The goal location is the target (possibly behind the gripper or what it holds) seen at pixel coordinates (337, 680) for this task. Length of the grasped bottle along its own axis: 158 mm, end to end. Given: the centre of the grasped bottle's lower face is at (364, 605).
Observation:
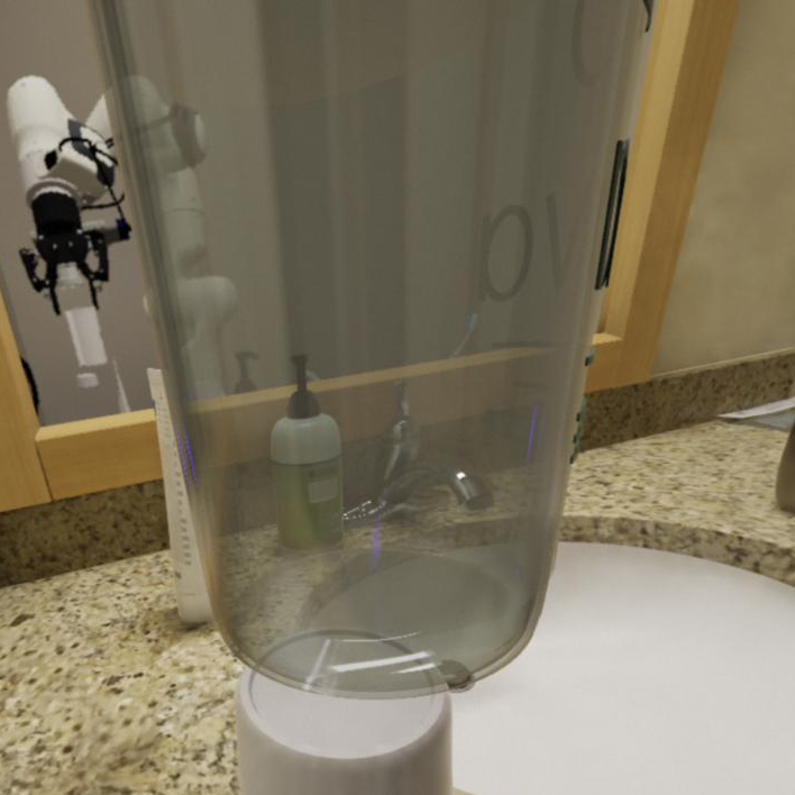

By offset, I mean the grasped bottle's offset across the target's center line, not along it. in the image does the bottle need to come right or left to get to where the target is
left

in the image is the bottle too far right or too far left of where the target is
too far right

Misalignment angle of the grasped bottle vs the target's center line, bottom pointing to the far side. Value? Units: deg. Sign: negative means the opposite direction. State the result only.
0

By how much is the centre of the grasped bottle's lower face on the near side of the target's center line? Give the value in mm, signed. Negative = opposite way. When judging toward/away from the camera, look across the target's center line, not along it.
-17.0

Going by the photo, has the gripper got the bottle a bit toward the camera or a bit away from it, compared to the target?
A bit away from the camera, 17.0 mm.

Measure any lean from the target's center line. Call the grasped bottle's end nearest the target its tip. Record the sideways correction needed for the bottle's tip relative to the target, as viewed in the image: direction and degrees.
Left, 2°

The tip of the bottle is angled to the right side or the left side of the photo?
It is angled to the right side.
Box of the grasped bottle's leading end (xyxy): [219, 545, 535, 707]
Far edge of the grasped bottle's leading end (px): (361, 545)
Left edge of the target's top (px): (236, 677)
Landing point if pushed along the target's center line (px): (364, 622)
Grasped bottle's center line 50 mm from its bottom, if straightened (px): (363, 298)
